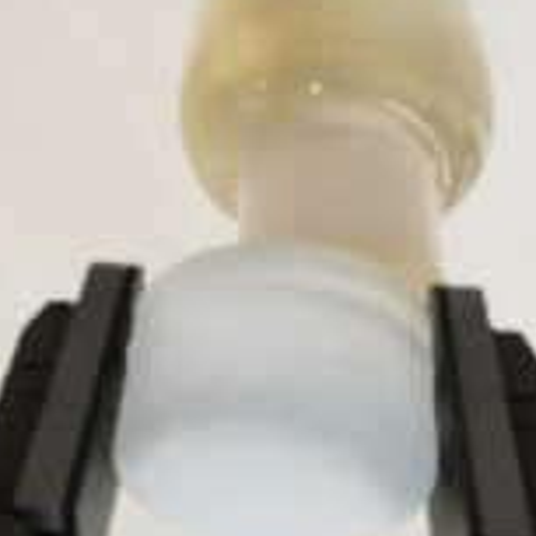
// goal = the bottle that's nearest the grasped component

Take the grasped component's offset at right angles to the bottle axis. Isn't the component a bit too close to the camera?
Yes

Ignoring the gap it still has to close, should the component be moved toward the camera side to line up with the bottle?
No

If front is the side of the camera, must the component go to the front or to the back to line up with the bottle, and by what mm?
To the back, 16.7 mm.

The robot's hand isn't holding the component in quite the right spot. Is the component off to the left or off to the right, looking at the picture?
It's off to the left.

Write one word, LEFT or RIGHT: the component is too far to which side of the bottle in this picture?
LEFT

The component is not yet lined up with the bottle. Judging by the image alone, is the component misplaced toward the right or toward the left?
Toward the left
